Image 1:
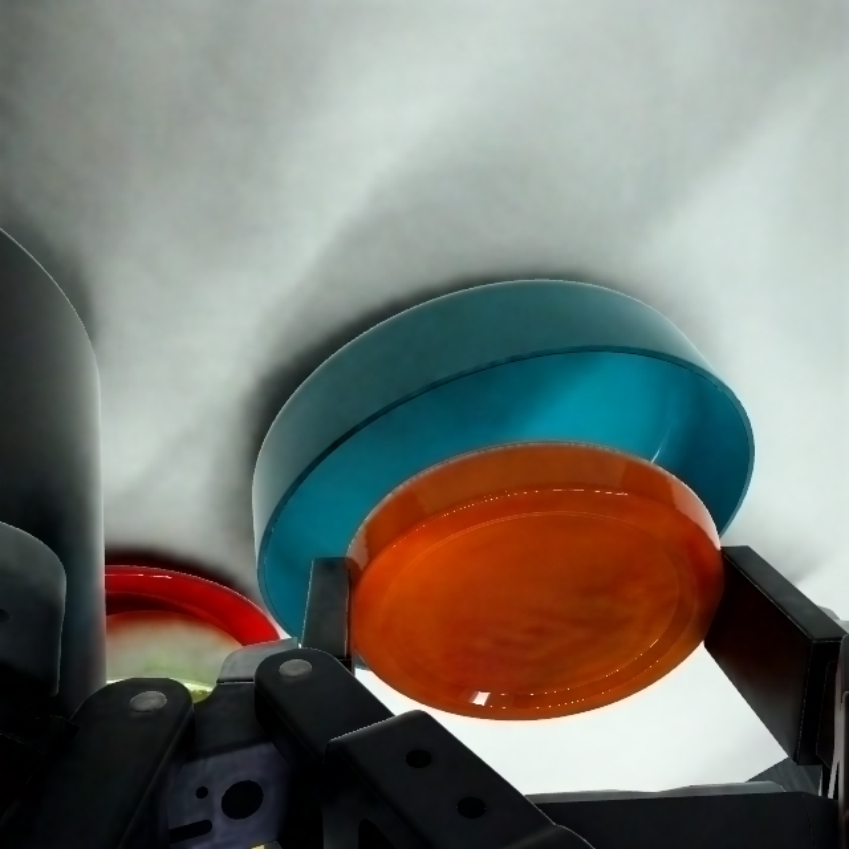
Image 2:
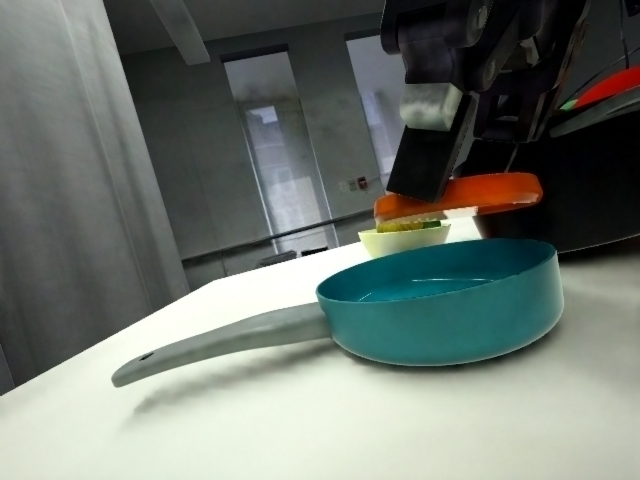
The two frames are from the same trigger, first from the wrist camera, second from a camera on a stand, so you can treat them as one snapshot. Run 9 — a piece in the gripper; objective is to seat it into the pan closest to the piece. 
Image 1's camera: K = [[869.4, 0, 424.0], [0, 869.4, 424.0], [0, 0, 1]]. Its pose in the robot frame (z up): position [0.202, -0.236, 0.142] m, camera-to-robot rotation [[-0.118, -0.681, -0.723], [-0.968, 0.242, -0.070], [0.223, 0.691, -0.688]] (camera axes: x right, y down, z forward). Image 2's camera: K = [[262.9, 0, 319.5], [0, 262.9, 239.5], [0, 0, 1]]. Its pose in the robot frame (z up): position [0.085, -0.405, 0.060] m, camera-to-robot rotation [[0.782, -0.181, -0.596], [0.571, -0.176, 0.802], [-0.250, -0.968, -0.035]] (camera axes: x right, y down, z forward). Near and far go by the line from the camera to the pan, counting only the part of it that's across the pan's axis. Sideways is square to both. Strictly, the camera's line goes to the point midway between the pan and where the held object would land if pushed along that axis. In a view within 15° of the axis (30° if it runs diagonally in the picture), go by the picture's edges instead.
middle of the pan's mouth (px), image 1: (512, 539)
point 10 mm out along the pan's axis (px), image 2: (413, 246)
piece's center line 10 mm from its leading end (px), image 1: (533, 615)
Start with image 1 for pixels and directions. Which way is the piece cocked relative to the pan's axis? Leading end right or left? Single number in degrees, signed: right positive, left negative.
+7
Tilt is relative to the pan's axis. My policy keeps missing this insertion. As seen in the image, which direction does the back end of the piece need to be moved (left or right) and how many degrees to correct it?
Right, 7 degrees
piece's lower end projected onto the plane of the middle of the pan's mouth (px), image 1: (493, 488)
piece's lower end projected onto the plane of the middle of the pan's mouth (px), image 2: (459, 257)
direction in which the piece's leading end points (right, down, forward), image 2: [0.10, 0.99, -0.03]
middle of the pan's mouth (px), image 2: (417, 264)
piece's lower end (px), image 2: (449, 215)
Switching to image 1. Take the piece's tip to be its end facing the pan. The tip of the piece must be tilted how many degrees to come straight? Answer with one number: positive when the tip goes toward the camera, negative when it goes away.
+6°
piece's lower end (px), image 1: (525, 572)
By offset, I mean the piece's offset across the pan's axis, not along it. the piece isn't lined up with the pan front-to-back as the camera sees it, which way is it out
forward, toward the camera
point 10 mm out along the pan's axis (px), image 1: (526, 575)
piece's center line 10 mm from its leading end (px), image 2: (446, 195)
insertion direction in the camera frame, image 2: [0.25, 0.97, 0.03]
